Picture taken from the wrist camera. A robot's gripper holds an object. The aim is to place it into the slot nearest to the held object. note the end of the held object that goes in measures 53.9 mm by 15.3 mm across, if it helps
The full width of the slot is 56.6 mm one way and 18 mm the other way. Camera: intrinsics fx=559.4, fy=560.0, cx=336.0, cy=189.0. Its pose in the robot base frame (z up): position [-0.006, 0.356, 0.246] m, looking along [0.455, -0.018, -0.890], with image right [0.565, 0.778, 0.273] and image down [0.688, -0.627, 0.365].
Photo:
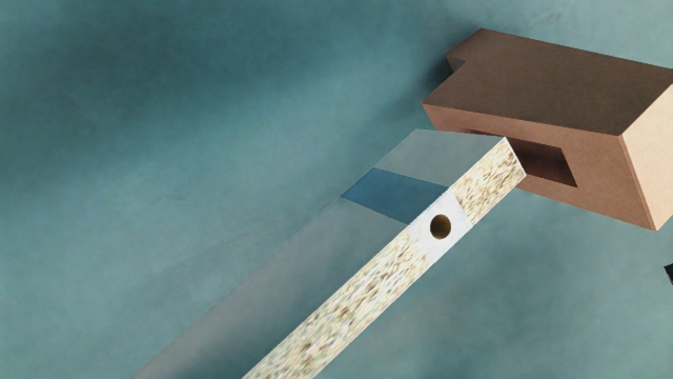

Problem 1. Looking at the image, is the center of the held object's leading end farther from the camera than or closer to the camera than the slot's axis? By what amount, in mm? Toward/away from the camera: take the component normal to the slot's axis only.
8.8 mm closer

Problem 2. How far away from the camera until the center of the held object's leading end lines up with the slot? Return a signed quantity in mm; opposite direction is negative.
8.8

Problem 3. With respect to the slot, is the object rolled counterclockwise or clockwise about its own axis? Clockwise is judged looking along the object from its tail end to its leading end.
counterclockwise

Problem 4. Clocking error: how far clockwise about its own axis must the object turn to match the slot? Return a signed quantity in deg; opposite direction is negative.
6.7

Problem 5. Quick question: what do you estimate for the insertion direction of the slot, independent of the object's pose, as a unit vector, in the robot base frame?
[0.06, 0.97, -0.22]

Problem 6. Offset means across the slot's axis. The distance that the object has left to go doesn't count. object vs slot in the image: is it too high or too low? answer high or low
high

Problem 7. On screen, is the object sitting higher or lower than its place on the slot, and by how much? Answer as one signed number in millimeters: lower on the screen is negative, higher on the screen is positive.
+12.0 mm

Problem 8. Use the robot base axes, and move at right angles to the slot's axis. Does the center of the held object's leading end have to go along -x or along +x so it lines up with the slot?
+x
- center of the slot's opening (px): (508, 153)
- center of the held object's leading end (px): (465, 149)
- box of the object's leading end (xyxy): [416, 128, 526, 174]
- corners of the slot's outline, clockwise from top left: (451, 125), (560, 147), (578, 188), (469, 158)
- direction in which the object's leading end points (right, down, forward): [0.74, -0.64, 0.20]
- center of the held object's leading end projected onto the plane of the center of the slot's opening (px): (494, 122)
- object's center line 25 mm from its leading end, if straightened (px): (416, 194)
